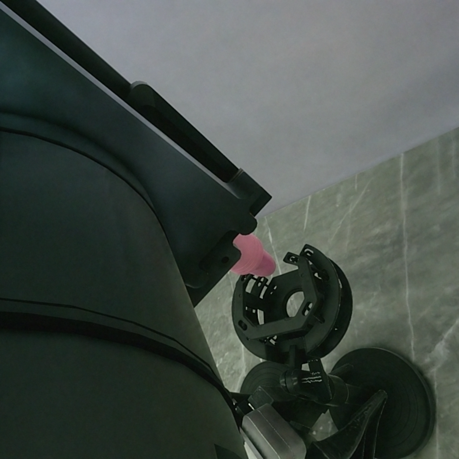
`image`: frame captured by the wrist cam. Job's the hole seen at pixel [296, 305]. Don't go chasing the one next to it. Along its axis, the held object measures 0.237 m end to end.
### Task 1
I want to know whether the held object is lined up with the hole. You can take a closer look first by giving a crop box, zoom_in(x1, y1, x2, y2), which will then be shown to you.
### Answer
zoom_in(200, 210, 340, 350)
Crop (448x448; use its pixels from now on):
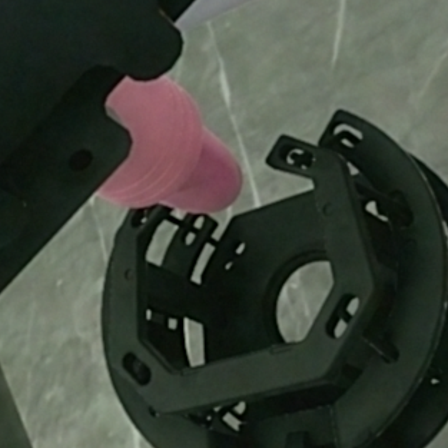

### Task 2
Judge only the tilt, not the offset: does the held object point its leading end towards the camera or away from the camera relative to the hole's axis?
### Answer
away

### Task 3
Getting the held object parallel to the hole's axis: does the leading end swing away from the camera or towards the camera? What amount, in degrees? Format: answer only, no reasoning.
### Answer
7.2° towards

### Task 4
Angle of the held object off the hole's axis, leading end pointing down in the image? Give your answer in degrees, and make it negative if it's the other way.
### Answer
-1.2

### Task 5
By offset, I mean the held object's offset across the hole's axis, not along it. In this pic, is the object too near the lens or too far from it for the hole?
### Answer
Too far
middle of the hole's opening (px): (309, 305)
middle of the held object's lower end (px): (216, 184)
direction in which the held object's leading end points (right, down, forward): [0.57, 0.36, 0.74]
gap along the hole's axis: 4.91 cm
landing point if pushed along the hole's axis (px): (308, 240)
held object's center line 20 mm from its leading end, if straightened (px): (172, 157)
